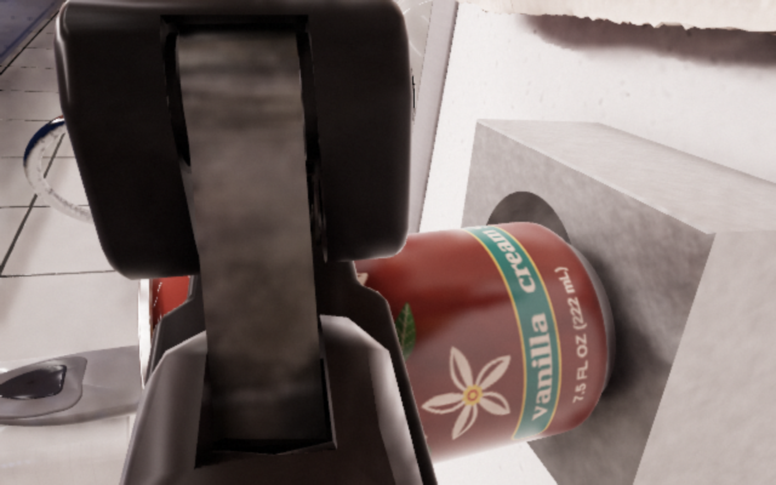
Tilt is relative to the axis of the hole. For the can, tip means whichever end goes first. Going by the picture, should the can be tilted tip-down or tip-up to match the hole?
tip-down

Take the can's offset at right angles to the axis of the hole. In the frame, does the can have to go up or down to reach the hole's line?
It has to go up in the frame.

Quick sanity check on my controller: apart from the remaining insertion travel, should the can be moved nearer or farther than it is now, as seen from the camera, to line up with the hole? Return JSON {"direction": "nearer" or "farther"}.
{"direction": "farther"}

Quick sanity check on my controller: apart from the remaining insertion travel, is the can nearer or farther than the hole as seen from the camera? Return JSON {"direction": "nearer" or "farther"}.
{"direction": "nearer"}

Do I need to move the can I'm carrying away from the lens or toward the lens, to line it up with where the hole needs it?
I need to move it away from the lens.
